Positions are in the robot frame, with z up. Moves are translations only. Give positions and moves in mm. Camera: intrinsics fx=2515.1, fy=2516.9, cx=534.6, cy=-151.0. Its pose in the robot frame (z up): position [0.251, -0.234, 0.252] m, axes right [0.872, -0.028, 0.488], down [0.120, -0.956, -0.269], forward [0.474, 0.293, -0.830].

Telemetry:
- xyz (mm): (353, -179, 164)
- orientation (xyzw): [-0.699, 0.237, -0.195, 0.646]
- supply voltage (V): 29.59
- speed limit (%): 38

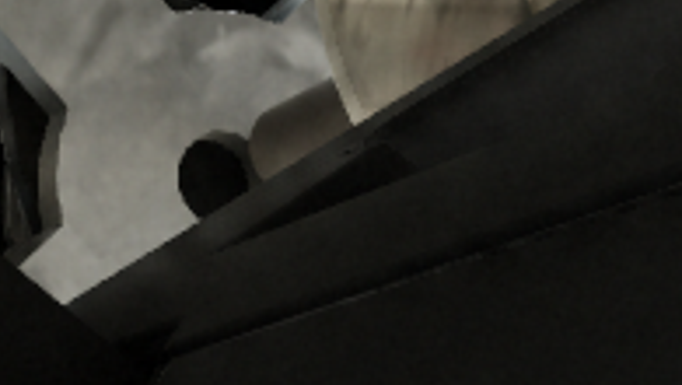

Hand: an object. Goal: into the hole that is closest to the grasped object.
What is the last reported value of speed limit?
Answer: 38%
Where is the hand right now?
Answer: (353, -179, 164)
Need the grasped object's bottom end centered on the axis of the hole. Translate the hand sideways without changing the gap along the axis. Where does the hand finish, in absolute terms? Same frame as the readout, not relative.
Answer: (350, -181, 164)
